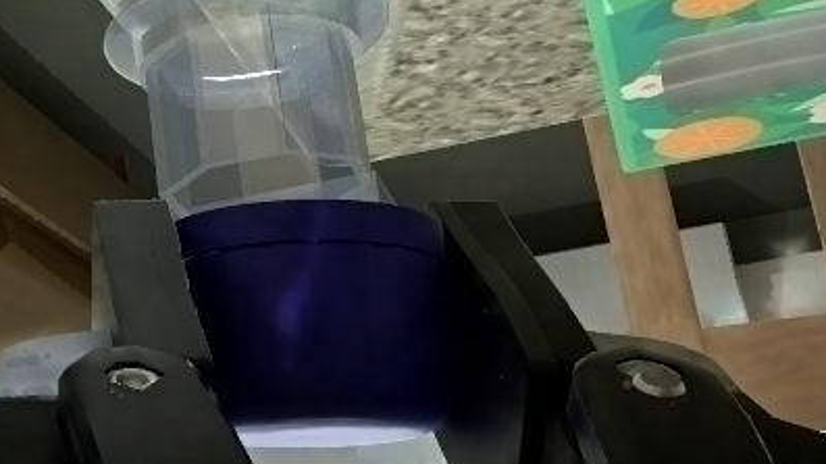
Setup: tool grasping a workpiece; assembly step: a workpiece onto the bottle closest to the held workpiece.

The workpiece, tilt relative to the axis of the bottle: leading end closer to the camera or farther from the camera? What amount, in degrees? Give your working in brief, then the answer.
If it were straight, the workpiece would be seen about 72° from end-on
It's seen about 77° from end-on
Its tail end leans 77 - 72 = 5° farther from the camera, so its leading end points closer to the camera
=> closer, 5°
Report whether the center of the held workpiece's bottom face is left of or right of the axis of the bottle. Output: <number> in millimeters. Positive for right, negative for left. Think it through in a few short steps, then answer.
Leading end at (299, 234), bottle at (266, 189)
Gap along the axis ≈ 7.9 mm
Pushed straight on, it lands at (288, 163)
Its miss has a component of 25.8 px right
Scale that way ≈ 9.34 px/mm
Offset = 25.8 / 9.34 = 2.8 mm
=> 2.8
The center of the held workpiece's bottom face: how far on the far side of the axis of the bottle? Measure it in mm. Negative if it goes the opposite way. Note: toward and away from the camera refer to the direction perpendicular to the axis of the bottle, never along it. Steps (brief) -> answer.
Leading end at (299, 234), bottle at (266, 189)
Gap along the axis ≈ 7.9 mm
Pushed straight on, it lands at (288, 163)
Its miss has a component of 23.4 px closer to the camera
Scale that way ≈ 3.18 px/mm
Offset = 23.4 / 3.18 = 7.4 mm
=> -7.4
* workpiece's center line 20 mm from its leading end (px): (307, 429)
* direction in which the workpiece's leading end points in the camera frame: [0.00, -0.95, 0.31]
